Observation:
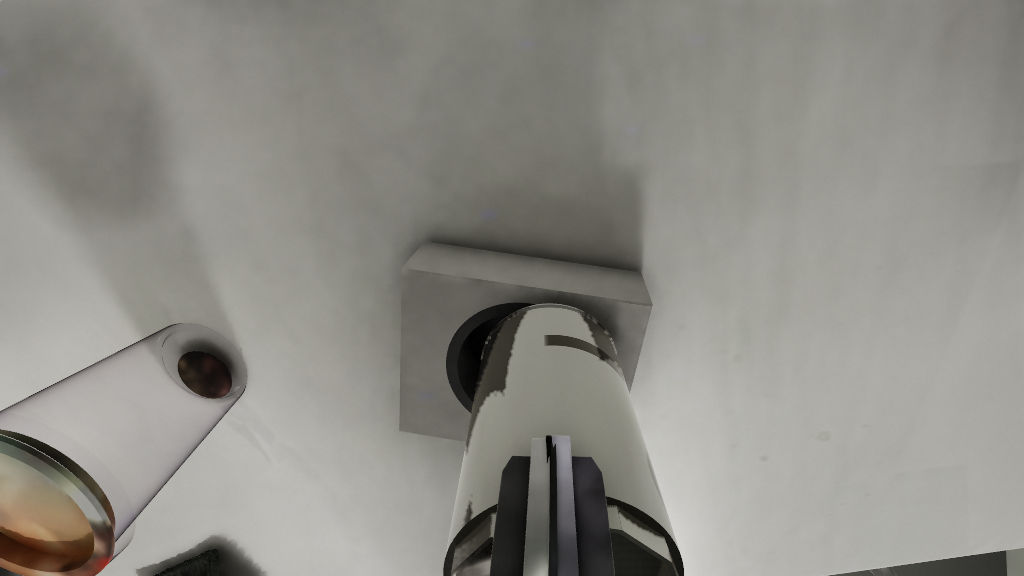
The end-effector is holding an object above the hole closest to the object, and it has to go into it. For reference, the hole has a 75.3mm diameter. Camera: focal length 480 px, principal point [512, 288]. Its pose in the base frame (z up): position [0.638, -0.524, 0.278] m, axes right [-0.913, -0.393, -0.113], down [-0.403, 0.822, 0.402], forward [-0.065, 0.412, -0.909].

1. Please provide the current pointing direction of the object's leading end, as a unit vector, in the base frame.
[0.06, 0.05, -1.00]

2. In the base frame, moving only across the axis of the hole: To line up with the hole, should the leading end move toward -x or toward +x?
+x

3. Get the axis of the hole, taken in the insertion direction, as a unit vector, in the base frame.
[0.00, 0.00, -1.00]

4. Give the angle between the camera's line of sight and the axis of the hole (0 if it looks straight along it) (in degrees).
34.1°

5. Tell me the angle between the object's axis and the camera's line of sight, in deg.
31.8°

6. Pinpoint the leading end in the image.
[548, 365]

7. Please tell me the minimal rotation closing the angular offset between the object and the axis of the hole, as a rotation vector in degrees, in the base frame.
[-3, 4, 0]

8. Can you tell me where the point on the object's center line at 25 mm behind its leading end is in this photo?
[550, 392]

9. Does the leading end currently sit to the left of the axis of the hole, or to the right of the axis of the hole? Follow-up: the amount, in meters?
Right, 0.0146 m

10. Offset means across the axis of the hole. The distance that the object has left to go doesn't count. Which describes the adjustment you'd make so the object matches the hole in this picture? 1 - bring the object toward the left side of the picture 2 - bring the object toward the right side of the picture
1

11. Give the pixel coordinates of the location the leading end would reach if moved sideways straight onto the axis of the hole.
[519, 383]

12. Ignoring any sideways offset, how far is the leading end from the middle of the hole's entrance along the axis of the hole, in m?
0.0115 m

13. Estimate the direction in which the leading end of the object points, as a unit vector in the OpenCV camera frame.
[0.04, -0.38, 0.92]

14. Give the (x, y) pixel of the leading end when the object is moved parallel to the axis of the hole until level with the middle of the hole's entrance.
[549, 354]

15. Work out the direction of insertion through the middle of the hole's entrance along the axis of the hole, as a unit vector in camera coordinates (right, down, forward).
[0.11, -0.40, 0.91]

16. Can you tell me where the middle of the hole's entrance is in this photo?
[521, 372]

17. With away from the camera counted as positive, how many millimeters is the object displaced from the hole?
-14.4 mm

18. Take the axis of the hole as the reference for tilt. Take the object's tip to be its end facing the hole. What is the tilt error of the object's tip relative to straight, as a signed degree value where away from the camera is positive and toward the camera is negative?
+1.6°

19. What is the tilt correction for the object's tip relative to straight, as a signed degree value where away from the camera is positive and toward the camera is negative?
-1.6°
